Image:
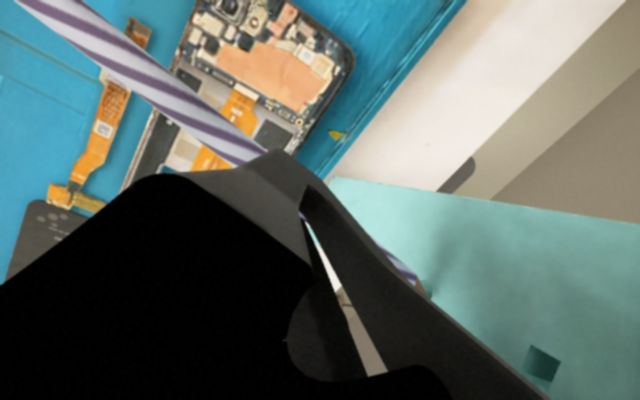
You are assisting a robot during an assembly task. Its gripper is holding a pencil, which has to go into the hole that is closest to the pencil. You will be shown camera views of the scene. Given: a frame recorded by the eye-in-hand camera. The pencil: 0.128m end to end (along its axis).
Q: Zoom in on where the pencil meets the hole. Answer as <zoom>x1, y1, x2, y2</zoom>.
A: <zoom>390, 260, 490, 360</zoom>
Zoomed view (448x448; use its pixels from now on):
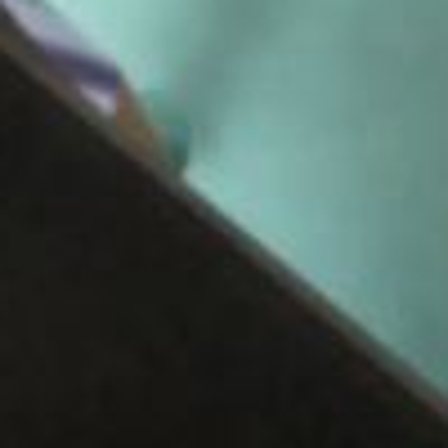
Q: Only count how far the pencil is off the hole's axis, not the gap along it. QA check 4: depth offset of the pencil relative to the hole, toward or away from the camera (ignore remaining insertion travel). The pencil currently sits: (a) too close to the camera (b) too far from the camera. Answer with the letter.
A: a
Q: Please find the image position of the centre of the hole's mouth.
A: (140, 150)
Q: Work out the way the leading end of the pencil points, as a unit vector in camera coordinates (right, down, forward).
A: [0.72, 0.59, 0.37]
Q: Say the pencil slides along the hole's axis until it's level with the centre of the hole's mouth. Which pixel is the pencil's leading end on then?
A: (182, 177)
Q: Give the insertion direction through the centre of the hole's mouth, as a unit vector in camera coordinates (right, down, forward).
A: [0.83, 0.41, 0.38]
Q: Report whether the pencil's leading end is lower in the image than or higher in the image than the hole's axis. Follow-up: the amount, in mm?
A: lower, 0.6 mm
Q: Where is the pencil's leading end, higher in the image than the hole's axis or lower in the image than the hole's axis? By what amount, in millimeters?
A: lower, 0.6 mm
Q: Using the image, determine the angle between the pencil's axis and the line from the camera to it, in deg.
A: 45°
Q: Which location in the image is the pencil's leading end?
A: (151, 164)
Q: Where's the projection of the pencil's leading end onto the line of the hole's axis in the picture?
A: (109, 137)
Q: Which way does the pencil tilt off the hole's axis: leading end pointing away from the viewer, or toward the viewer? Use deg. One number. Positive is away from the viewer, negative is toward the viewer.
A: 2
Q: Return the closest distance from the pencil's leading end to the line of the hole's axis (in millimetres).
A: 4.5 mm
